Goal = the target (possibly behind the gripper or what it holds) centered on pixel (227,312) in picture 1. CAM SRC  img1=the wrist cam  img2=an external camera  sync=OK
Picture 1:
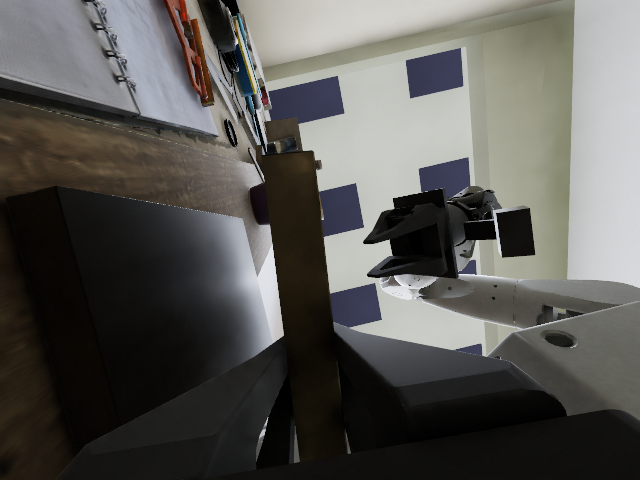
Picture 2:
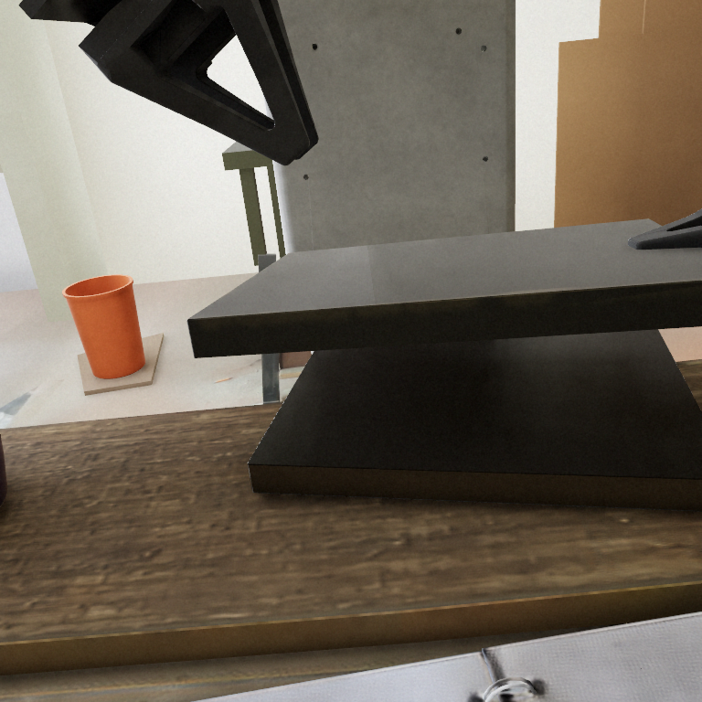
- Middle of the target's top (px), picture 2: (478, 387)
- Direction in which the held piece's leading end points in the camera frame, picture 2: [0.12, 0.95, 0.29]
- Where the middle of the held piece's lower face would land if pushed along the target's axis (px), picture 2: (459, 383)
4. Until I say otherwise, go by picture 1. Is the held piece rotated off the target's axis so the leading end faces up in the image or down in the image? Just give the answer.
Up
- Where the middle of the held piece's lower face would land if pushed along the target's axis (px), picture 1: (233, 314)
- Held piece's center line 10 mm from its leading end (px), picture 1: (310, 297)
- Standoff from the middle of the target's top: 46.8 mm
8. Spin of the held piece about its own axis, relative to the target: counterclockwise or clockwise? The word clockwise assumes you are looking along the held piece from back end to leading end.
Counterclockwise
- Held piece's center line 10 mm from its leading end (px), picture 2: (455, 273)
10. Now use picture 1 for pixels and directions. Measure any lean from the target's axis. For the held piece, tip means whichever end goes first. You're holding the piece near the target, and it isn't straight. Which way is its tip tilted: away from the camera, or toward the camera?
toward
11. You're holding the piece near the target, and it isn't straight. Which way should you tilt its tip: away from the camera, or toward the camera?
away
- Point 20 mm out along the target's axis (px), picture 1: (256, 305)
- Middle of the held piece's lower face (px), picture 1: (297, 299)
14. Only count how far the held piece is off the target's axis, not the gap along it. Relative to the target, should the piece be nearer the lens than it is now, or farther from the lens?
Nearer
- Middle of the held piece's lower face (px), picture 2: (456, 294)
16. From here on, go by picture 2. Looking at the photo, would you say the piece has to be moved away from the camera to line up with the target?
No
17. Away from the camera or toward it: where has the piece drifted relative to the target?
Away from it
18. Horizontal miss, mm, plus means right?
-9.0 mm
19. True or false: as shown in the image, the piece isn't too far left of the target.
False
